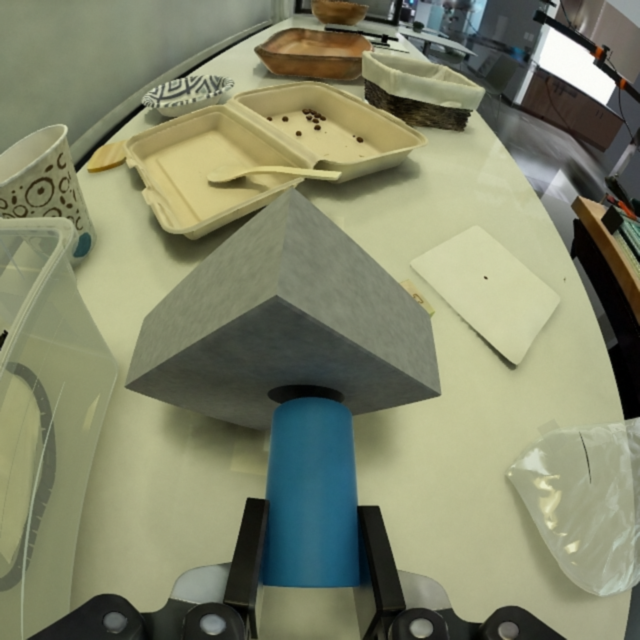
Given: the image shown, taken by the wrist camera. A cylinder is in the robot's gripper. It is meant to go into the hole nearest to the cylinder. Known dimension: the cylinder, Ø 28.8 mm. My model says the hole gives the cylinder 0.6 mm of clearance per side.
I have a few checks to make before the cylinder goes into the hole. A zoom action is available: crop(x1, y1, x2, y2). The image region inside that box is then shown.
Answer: crop(140, 330, 430, 620)
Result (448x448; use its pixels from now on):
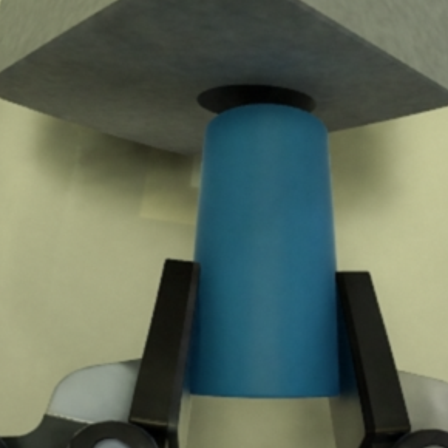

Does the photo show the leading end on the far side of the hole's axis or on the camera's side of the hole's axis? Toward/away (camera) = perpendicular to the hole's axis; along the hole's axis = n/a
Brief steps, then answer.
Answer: Leading end at [266, 136], hole at [256, 104]
Gap along the axis ≈ 9.6 mm
Pushed straight in, it lands at [267, 97]
Its miss has a component of 7.3 px towards the camera
Scale that way ≈ 1.24 px/mm
Offset = 7.3 / 1.24 = 5.9 mm
Answer: Camera's side

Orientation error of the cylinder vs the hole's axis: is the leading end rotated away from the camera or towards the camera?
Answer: Away

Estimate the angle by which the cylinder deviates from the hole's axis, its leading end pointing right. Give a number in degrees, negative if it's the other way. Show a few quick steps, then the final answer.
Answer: Leading end at [266, 136]
50 mm back along its center line: [264, 354]
If it were straight, that would be at [258, 350]
The difference has a component of 4.5 px right
At about 5.0 px/mm, that's 4.5 / 5.0 = 0.9 mm
Its tail end leans asin(0.9 / 50) = 1° that way, so its leading end points left
Answer: -1

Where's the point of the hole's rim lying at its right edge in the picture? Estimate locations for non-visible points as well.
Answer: [316, 106]

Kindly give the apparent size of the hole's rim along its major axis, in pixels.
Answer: 120 px

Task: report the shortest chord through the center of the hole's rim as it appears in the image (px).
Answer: 36 px

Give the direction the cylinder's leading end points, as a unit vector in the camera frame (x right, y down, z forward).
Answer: [0.00, -0.67, 0.74]

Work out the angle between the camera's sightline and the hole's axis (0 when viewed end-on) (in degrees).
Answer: 73°

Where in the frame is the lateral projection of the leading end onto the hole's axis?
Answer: [254, 141]

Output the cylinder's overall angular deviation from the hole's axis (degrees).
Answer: 17°
